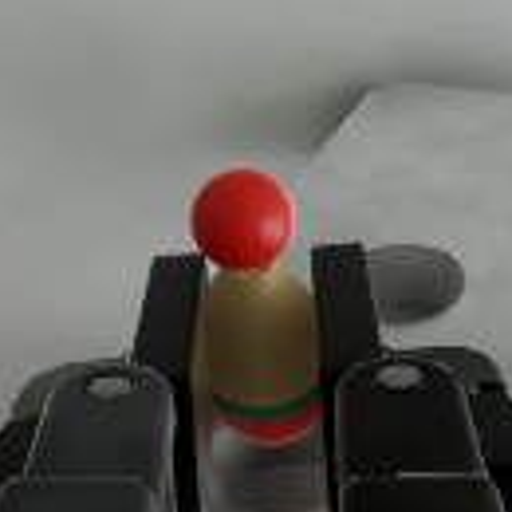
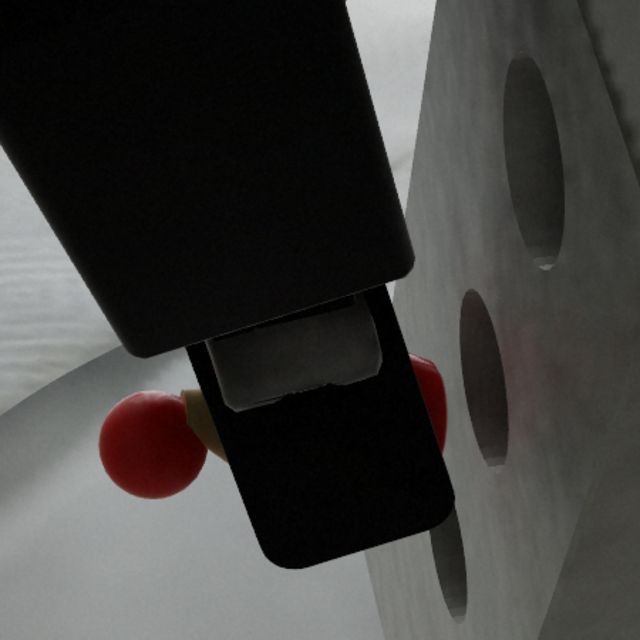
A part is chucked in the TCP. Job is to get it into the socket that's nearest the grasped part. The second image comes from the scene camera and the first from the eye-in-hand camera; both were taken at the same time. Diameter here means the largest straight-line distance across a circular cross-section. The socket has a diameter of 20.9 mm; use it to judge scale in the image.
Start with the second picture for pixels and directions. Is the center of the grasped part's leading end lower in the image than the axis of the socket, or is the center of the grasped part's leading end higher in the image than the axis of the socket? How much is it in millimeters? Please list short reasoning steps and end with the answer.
Leading end at x=435, y=415, socket at x=483, y=380
Gap along the axis ≈ 5.7 mm
Pushed straight in, it lands at x=484, y=408
Its miss has a component of 27.4 px toward the bottom of the picture
Scale that way ≈ 8.84 px/mm
Offset = 27.4 / 8.84 = 3.1 mm
=> 3.1 mm lower
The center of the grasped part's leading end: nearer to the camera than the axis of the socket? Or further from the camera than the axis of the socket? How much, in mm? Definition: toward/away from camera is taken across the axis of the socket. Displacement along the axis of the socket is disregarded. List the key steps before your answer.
The second picture: leading end at x=435, y=415, socket at x=483, y=380
The first picture: leading end at x=273, y=411, socket at x=281, y=458
Let g be the gap along the axis, d the offset away from the second picture's camera, and s the offset downward in the second picture
s ≈ 3.1 mm
In the second picture it looks 5.9 mm out along the axis: 0.98 g + 0.22 d = 5.9
In the first picture it looks 0.0 mm across the axis (right is positive): 0.89 d - 0.46 s = 0.0
Solving: g = 5.7 mm, d = 1.6 mm
=> 1.6 mm further
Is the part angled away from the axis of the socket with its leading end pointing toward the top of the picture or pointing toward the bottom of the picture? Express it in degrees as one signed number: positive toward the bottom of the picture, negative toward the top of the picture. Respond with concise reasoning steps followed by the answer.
Leading end at x=435, y=415
30 mm back along its center line: x=172, y=418
If it were straight, that would be at x=173, y=455
The difference has a component of 37.2 px toward the top of the picture
At about 9.01 px/mm, that's 37.2 / 9.01 = 4.1 mm
Its rear end leans asin(4.1 / 30) = 8° that way, so its leading end points toward the bottom of the picture
=> 8
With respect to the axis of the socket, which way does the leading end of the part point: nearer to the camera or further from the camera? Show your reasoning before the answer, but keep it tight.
If it were straight, the part would be seen about 79° from end-on
It's seen about 75° from end-on
Its rear end leans 79 - 75 = 4° nearer to the camera, so its leading end points further from the camera
=> Further
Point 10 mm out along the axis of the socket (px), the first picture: x=272, y=404
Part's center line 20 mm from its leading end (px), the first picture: x=256, y=310
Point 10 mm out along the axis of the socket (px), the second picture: x=396, y=393
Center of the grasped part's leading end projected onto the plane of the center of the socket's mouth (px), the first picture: x=278, y=441
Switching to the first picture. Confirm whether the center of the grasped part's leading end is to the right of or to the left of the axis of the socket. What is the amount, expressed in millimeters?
0.0 mm
